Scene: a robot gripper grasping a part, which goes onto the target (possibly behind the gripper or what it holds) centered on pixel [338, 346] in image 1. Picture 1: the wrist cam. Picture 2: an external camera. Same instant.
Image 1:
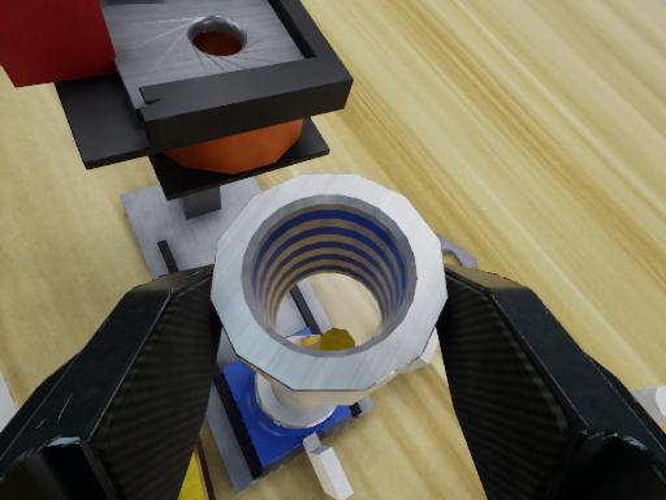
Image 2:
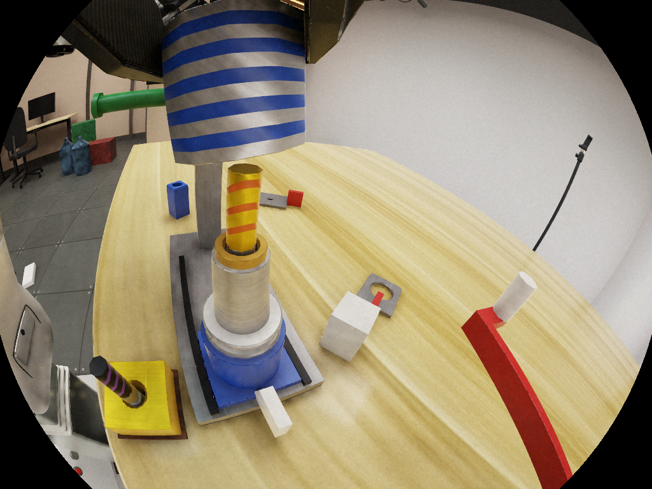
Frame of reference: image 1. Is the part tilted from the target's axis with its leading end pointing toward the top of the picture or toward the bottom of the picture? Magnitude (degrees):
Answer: up, 1 degree
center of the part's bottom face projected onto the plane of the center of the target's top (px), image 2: x=238, y=162
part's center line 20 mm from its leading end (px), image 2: x=235, y=89
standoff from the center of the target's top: 6.7 mm
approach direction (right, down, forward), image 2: [-0.23, 0.80, 0.55]

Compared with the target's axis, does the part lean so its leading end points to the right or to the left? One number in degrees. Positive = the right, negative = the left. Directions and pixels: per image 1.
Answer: 13
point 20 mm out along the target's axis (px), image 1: x=355, y=331
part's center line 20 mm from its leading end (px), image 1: x=329, y=303
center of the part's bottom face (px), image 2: x=240, y=144

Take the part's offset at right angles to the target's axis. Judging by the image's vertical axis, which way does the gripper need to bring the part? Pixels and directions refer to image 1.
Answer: Down

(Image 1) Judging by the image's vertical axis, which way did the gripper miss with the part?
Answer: Up
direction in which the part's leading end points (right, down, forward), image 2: [-0.01, 0.81, 0.59]
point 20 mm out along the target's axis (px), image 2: x=253, y=109
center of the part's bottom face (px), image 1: x=329, y=323
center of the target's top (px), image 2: x=245, y=168
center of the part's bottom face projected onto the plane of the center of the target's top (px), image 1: x=324, y=328

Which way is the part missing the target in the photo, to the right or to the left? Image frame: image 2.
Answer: It's missing it to the left.

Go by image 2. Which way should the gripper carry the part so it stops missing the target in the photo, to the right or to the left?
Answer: It should carry it to the right.
